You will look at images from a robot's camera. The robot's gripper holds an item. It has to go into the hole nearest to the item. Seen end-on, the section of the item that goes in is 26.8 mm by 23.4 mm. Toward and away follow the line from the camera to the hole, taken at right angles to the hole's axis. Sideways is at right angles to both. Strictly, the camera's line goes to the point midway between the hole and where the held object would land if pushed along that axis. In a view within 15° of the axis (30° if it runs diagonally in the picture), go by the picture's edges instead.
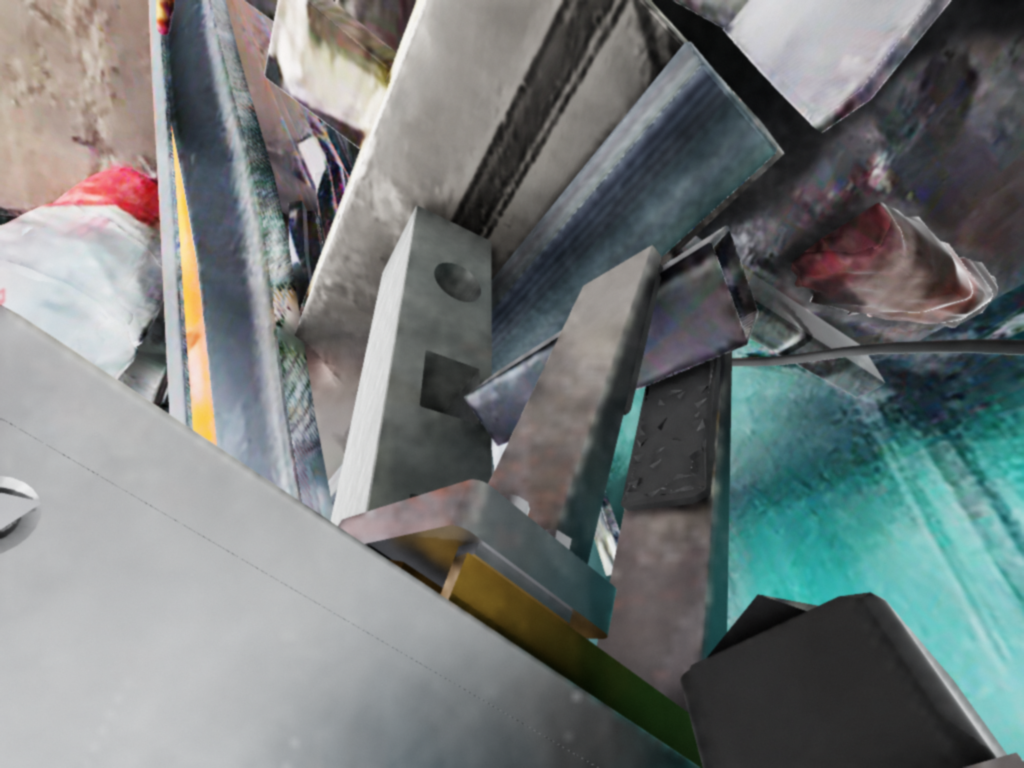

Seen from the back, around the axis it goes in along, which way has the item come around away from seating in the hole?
Clockwise
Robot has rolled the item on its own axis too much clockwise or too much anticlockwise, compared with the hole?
clockwise
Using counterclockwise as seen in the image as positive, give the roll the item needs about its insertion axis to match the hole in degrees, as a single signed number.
38.6
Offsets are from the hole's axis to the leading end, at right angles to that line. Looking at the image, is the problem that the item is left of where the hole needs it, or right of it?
It's right of it.
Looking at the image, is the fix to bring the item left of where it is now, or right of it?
The fix is to bring it left.
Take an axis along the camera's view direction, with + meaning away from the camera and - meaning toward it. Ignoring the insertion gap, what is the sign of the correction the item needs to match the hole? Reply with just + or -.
+
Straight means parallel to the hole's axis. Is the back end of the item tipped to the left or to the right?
right
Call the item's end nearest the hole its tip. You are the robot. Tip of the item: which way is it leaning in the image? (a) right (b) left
b
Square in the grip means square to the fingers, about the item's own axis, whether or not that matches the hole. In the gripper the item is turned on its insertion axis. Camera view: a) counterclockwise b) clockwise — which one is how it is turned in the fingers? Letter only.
b
